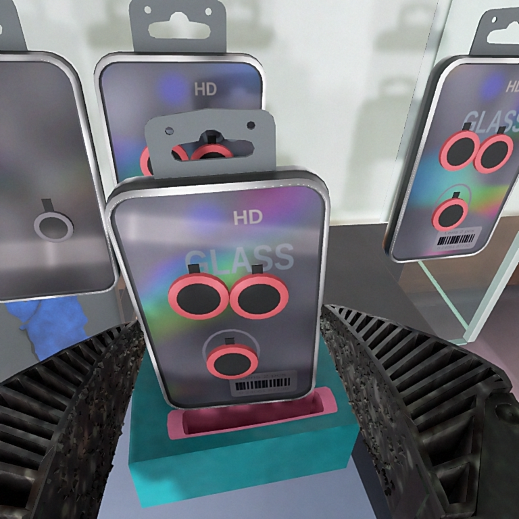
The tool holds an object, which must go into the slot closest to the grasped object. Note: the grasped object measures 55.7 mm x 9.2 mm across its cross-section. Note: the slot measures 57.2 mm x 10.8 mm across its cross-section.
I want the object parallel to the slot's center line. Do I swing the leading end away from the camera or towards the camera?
Towards
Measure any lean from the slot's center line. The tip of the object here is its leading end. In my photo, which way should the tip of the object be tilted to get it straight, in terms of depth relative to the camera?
Toward the camera
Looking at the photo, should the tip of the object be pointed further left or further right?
It should be pointed further left.
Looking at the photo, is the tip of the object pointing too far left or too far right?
It's pointing too far right.
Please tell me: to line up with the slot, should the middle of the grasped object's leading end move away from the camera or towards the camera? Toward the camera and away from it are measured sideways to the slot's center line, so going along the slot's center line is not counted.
Away
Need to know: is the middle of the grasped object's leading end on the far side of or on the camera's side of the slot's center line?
Camera's side
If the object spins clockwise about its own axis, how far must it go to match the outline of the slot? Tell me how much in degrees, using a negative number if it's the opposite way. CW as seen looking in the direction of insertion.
-7.0
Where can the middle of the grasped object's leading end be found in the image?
[241, 396]
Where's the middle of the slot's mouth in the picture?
[254, 412]
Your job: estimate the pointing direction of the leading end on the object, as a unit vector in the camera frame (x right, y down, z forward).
[0.04, 0.78, 0.63]
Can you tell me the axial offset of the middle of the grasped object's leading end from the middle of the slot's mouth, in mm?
12 mm
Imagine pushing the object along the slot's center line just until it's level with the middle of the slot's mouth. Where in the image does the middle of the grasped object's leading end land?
[241, 414]
